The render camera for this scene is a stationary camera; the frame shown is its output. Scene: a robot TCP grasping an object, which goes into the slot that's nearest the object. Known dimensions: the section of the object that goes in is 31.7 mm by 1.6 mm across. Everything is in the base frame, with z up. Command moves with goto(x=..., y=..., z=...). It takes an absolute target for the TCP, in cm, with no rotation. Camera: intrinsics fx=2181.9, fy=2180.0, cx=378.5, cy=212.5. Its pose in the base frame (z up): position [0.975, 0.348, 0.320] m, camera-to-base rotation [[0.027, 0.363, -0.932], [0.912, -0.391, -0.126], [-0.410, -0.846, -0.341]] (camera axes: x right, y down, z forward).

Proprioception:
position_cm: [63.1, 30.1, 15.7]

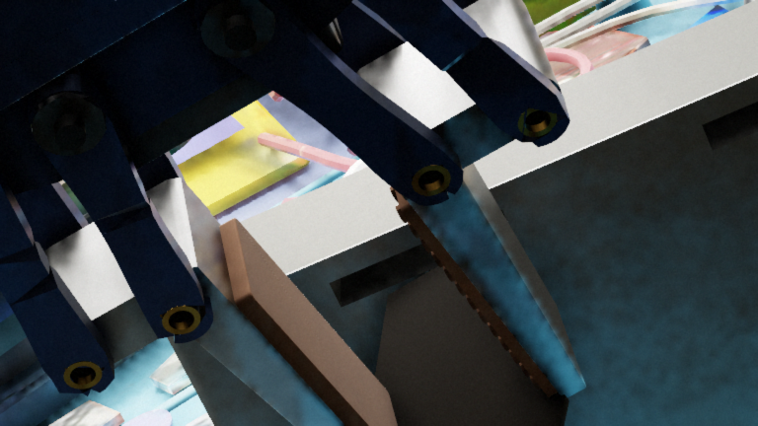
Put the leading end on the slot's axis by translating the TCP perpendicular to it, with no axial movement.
goto(x=63.1, y=30.1, z=15.9)
